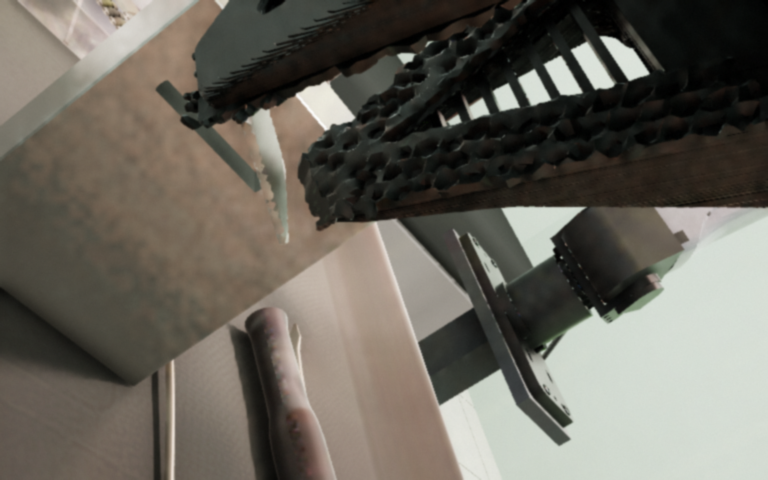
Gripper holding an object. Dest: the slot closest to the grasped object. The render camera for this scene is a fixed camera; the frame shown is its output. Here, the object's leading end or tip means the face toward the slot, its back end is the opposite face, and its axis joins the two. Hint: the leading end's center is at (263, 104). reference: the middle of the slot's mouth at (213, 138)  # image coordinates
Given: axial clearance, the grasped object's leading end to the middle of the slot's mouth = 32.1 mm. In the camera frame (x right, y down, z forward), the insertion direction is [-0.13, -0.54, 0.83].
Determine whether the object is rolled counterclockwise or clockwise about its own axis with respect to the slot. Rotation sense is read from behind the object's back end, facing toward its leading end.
clockwise

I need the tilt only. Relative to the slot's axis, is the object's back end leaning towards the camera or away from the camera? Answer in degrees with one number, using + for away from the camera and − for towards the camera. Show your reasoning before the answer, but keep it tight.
If it were straight, the object would be seen about 23° from end-on
It's seen about 39° from end-on
Its back end leans 39 - 23 = 16° away from the camera, so its leading end points towards the camera
Answer: +16

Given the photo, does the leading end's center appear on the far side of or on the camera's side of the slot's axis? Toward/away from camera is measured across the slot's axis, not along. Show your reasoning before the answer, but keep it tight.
Leading end at (263, 104), slot at (213, 138)
Gap along the axis ≈ 32.1 mm
Pushed straight in, it lands at (262, 42)
Its miss has a component of 100.3 px towards the camera
Scale that way ≈ 4.48 px/mm
Offset = 100.3 / 4.48 = 22.4 mm
Answer: camera's side

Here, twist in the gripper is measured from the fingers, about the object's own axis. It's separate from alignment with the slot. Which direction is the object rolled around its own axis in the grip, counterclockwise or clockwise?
clockwise
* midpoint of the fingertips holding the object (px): (257, 145)
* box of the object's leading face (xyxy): [237, 30, 285, 168]
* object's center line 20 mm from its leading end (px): (265, 187)
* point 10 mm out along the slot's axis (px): (210, 159)
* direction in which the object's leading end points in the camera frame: [-0.11, -0.74, 0.66]
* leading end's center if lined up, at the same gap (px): (204, 214)
